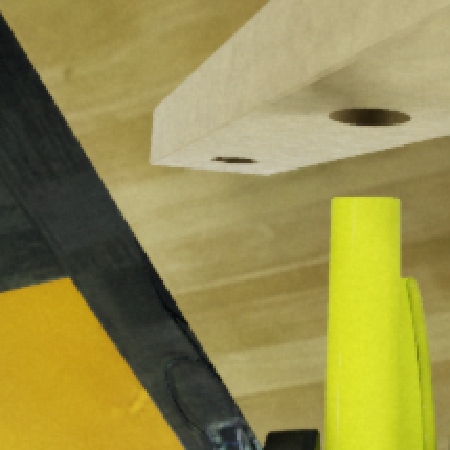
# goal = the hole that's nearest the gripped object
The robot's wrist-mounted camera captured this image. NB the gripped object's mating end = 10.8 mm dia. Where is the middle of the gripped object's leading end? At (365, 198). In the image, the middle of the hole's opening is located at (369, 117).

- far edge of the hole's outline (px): (369, 126)
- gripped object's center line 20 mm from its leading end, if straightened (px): (361, 331)
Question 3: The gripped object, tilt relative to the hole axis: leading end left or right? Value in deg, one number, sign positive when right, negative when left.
-1
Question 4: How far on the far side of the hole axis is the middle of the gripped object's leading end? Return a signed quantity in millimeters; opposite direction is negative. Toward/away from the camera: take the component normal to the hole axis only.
-4.8
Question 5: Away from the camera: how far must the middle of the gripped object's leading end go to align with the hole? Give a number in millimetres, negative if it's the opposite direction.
4.8
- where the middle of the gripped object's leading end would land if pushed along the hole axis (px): (368, 111)
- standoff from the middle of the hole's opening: 13.8 mm
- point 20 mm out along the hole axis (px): (365, 238)
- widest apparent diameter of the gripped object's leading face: 69 px
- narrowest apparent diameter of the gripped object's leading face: 4 px
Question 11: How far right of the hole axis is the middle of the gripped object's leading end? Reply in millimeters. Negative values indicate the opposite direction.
-0.2
